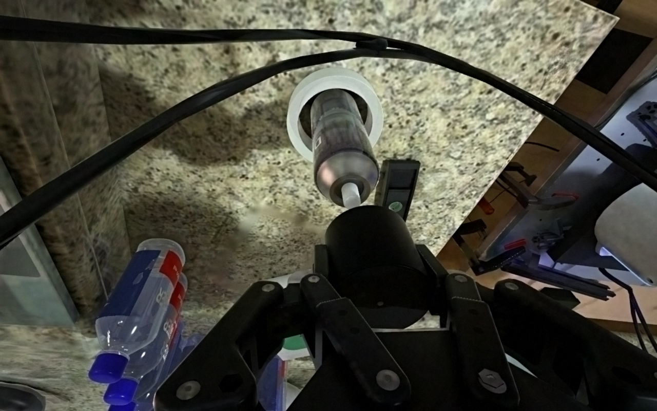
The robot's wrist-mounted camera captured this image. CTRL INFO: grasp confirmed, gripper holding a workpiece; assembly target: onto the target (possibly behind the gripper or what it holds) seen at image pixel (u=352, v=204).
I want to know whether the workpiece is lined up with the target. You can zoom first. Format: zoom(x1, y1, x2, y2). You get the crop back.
zoom(290, 190, 430, 330)
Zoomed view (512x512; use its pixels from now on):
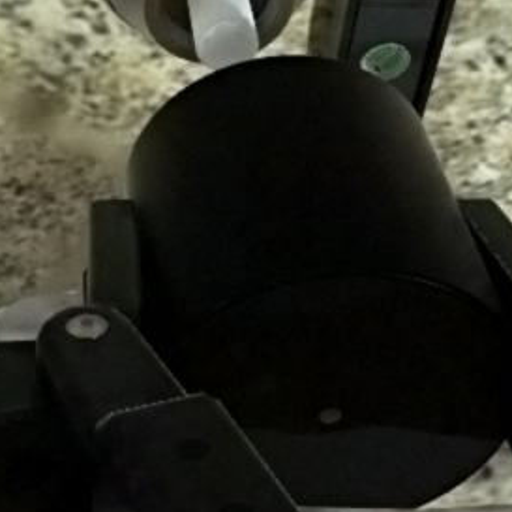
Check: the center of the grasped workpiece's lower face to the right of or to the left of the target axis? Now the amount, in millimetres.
right, 3.7 mm
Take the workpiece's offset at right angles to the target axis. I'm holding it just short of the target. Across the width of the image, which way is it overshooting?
To the right.
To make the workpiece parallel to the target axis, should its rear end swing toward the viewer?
no
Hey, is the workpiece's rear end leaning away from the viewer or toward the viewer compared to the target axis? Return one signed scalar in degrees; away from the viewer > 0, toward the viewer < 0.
-7
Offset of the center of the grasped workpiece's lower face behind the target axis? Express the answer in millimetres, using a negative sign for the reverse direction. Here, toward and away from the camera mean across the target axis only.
3.2
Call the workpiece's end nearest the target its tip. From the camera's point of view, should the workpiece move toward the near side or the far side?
Toward the near side.
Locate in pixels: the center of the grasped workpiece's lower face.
x=278, y=183
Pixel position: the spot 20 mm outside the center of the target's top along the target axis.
x=242, y=124
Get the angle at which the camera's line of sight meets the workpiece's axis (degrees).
40 degrees
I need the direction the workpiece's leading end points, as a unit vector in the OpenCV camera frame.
[-0.04, -0.54, 0.84]
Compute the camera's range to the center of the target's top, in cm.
20.4 cm
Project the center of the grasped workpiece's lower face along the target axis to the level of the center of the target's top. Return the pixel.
x=250, y=59
